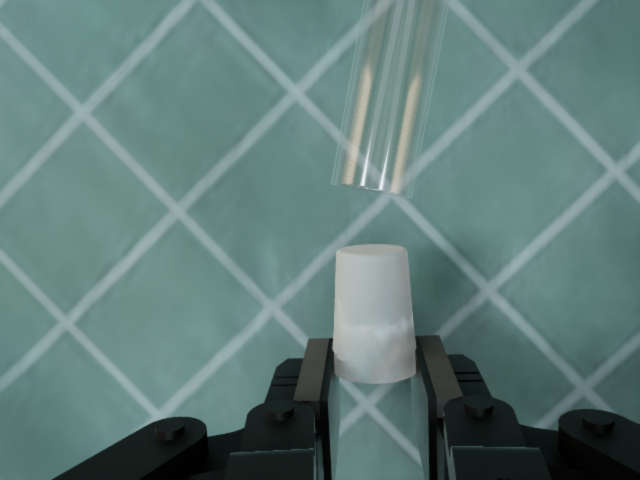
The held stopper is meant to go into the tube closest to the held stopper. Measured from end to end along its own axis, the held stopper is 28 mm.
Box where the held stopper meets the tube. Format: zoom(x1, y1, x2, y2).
zoom(210, 120, 530, 440)
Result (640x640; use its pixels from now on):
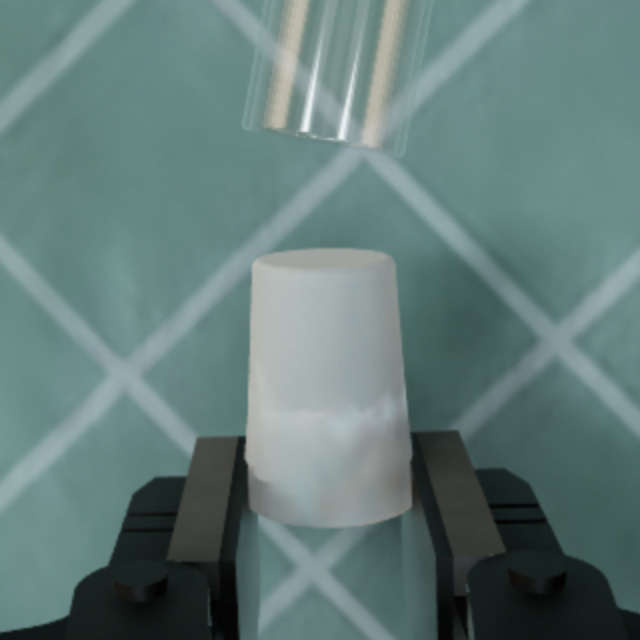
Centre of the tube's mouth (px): x=322, y=141
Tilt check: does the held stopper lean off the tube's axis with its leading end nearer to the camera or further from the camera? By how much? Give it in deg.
Nearer, 4 degrees
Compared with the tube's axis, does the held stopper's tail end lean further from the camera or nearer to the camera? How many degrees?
Further, 4 degrees
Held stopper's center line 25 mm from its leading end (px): x=328, y=473
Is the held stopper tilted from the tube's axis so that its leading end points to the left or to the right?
Left
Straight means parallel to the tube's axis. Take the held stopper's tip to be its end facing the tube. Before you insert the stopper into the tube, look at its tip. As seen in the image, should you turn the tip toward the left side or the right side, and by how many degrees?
The right side, 12 degrees
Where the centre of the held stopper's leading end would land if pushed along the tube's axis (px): x=344, y=145
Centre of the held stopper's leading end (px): x=323, y=257
